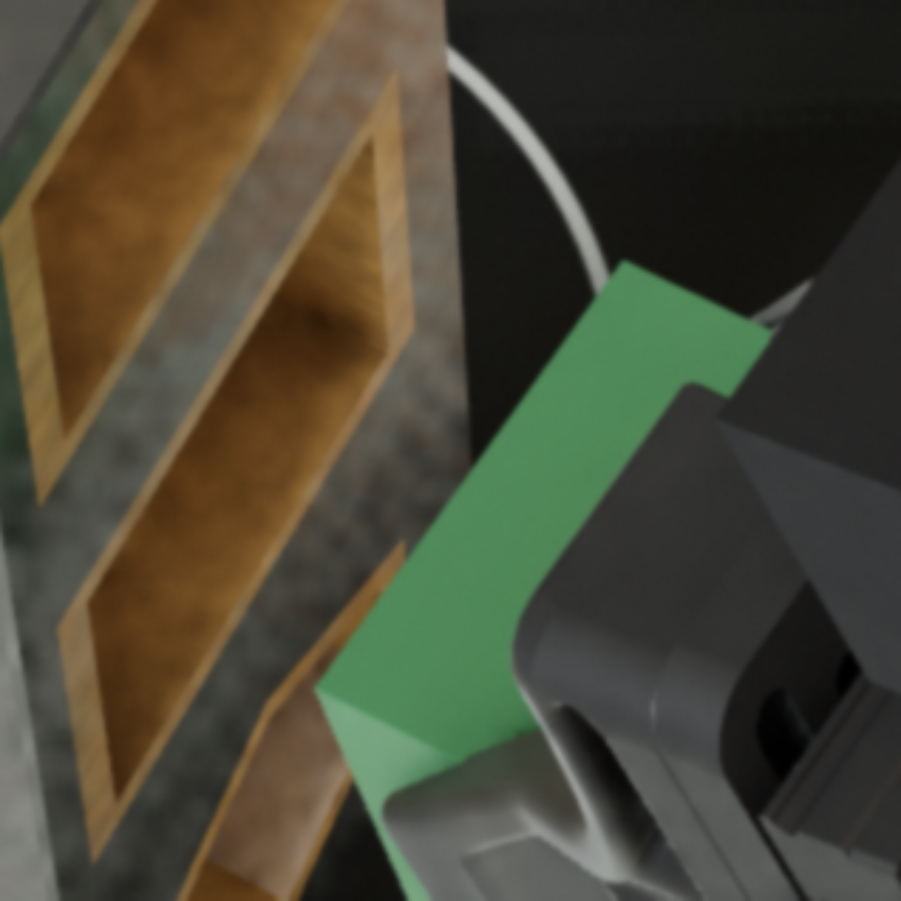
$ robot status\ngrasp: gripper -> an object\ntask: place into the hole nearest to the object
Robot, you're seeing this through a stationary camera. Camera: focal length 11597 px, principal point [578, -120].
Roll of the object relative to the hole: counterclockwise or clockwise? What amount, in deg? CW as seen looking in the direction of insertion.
2° clockwise
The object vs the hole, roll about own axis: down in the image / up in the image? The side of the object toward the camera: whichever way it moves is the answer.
up
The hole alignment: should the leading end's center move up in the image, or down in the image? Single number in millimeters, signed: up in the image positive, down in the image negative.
-0.5
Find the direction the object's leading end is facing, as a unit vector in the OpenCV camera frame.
[-0.81, -0.37, 0.45]
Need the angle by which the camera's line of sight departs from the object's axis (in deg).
65
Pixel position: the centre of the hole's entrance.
[242, 472]
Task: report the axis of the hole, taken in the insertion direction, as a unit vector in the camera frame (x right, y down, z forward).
[-0.88, -0.43, 0.22]
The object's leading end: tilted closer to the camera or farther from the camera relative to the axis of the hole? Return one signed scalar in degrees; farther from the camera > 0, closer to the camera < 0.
14
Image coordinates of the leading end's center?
[525, 607]
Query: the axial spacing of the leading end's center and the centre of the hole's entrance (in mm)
22.9
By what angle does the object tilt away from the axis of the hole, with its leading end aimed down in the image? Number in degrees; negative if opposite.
0
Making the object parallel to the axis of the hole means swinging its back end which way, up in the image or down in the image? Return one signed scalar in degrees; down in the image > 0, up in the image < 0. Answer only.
0
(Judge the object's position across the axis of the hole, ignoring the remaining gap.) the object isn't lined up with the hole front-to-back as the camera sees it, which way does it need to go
back, away from the camera
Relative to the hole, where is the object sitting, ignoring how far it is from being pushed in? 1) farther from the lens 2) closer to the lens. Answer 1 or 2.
2
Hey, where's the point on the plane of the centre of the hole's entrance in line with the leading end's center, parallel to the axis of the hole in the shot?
[236, 461]
